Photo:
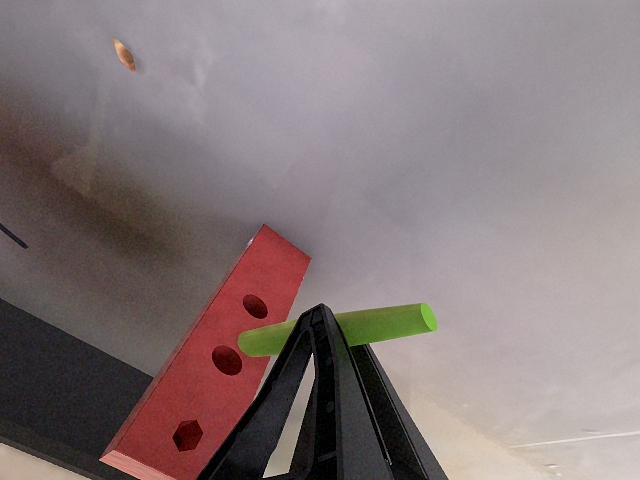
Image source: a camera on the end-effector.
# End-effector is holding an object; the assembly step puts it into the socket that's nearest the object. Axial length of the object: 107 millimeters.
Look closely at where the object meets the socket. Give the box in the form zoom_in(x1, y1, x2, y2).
zoom_in(200, 290, 310, 400)
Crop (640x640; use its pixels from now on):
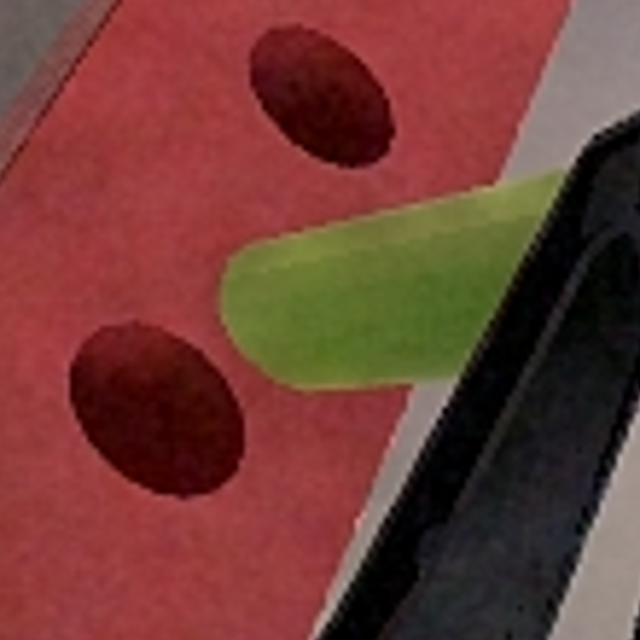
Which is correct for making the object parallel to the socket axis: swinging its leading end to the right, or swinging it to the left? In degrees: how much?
right, 10°
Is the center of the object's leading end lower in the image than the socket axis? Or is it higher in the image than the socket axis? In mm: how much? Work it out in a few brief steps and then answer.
Leading end at (267, 319), socket at (159, 408)
Gap along the axis ≈ 26.4 mm
Pushed straight in, it lands at (157, 401)
Its miss has a component of 6.5 px toward the top of the picture
Scale that way ≈ 10.08 px/mm
Offset = 6.5 / 10.08 = 0.6 mm
Answer: higher, 0.6 mm
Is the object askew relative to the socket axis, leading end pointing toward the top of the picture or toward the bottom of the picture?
up
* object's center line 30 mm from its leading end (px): (468, 288)
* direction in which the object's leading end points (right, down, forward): [-0.70, 0.30, 0.65]
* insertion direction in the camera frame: [-0.58, 0.53, 0.63]
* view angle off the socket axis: 26°
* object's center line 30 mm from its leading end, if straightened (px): (423, 204)
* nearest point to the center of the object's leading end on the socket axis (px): (270, 327)
